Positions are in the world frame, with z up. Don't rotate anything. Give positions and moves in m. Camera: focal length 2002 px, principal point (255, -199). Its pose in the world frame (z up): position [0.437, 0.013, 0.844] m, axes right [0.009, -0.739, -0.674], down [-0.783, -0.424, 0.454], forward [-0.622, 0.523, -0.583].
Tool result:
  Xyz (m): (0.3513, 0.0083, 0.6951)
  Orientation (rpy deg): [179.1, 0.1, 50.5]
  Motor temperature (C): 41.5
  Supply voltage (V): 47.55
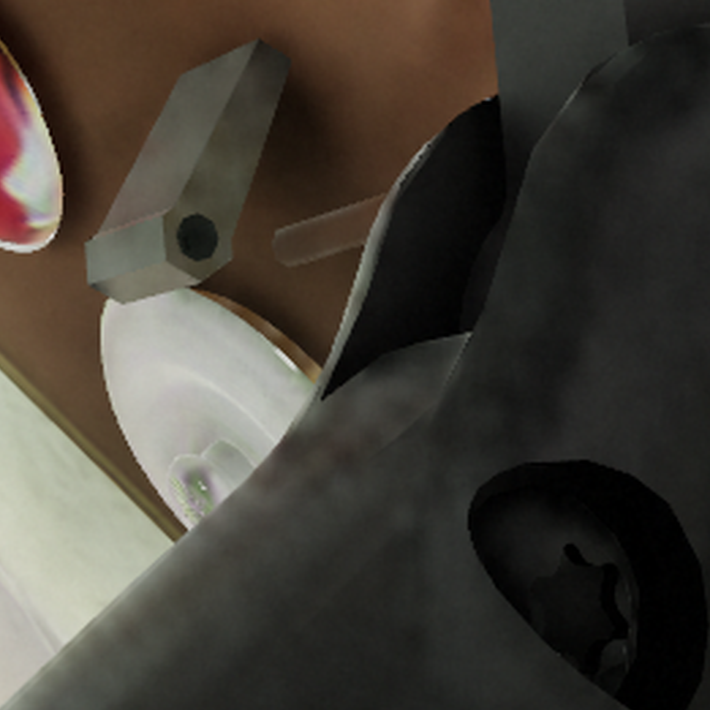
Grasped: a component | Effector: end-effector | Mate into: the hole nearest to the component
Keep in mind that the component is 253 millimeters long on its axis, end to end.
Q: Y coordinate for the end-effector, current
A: 0.0083
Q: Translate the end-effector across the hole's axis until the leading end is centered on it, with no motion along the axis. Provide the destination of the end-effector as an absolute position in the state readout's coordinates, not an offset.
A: (0.3558, 0.0136, 0.6978)
